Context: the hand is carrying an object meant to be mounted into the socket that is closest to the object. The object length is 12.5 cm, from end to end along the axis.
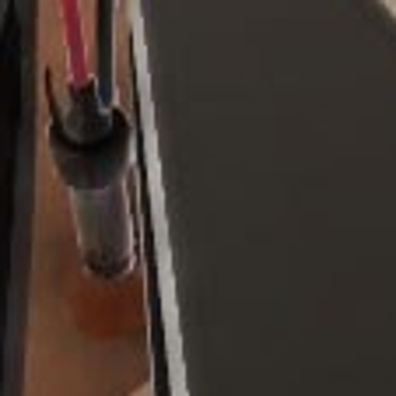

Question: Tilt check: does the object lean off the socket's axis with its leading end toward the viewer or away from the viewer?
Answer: Toward
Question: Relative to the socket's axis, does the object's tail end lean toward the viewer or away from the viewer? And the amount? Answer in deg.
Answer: 11° away
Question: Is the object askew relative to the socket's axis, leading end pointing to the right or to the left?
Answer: Left
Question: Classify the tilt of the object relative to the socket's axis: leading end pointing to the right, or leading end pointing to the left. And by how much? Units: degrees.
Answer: 3° left
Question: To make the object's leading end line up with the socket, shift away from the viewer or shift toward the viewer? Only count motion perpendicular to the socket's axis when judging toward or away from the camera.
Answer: Toward
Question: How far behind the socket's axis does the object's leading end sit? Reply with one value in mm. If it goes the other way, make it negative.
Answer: 0.9
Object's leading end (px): (109, 266)
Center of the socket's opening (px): (114, 295)
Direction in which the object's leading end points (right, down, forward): [0.09, 0.80, 0.59]
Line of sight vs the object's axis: 38°
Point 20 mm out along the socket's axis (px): (83, 153)
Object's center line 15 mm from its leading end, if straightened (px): (86, 158)
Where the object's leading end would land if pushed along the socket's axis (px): (113, 284)
